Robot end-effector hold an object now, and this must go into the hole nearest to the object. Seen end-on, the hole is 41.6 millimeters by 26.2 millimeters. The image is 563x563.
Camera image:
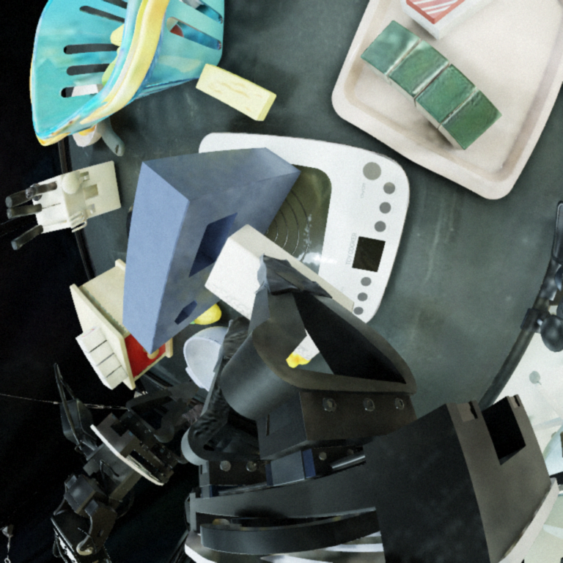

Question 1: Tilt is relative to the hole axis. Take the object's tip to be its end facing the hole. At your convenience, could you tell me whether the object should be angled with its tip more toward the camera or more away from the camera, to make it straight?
Away
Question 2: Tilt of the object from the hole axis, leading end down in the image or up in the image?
Down
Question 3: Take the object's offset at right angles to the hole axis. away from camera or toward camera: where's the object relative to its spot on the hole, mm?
toward camera, 10 mm
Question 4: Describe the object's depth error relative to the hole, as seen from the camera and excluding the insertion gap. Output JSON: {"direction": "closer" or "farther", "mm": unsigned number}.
{"direction": "closer", "mm": 10}
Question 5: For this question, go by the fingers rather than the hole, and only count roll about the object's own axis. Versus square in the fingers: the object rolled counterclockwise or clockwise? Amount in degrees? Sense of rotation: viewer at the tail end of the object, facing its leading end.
Counterclockwise, 1 deg
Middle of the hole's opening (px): (211, 245)
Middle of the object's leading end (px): (224, 255)
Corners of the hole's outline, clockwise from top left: (207, 224), (238, 212), (215, 261), (188, 278)
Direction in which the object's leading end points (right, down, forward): [-0.81, -0.59, -0.02]
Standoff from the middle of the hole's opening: 13 mm
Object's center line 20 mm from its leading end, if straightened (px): (252, 279)
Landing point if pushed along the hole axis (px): (207, 240)
